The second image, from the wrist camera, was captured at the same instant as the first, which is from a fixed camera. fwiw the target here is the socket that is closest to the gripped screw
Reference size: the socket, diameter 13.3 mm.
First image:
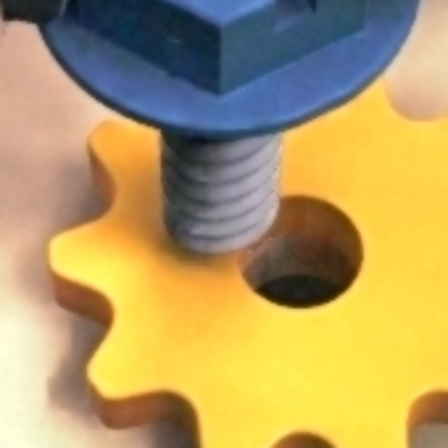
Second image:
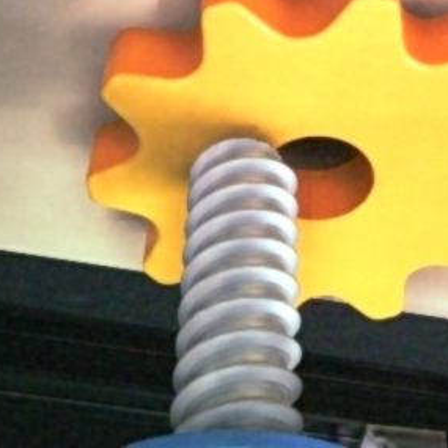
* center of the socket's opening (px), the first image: [298, 250]
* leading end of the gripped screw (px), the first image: [214, 214]
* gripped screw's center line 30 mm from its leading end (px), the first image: [215, 70]
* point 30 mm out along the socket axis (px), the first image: [306, 110]
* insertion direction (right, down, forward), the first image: [0.13, 0.48, 0.87]
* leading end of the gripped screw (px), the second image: [238, 172]
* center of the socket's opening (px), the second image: [316, 180]
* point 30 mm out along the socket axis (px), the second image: [321, 389]
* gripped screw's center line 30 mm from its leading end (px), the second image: [230, 387]
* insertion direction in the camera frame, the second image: [-0.03, -0.65, 0.76]
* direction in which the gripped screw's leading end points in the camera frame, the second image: [-0.05, -0.65, 0.76]
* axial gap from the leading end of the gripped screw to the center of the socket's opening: 1.8 mm
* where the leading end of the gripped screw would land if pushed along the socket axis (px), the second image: [238, 162]
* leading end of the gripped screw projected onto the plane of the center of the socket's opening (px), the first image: [215, 222]
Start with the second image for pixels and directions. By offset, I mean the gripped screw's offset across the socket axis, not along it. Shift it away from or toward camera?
Away
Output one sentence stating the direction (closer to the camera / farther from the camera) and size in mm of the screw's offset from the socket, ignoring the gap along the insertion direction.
The screw is 2.7 mm closer to the camera.
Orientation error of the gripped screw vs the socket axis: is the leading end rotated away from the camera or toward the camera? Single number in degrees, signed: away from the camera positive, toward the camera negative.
0
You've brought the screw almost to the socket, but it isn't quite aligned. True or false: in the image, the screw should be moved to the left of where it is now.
False
